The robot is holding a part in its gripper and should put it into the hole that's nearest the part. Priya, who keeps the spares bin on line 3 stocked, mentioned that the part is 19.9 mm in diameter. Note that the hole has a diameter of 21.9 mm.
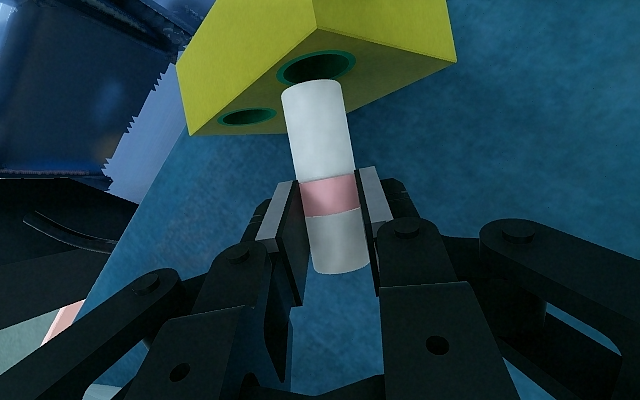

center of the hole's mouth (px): [316, 70]
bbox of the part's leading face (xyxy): [280, 78, 340, 98]
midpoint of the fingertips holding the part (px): [332, 209]
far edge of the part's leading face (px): [312, 96]
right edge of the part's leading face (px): [340, 83]
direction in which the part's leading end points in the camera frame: [-0.18, -0.98, -0.06]
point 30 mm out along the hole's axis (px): [333, 159]
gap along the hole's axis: 6 mm
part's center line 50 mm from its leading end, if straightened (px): [339, 237]
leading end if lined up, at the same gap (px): [319, 87]
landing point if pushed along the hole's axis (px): [307, 72]
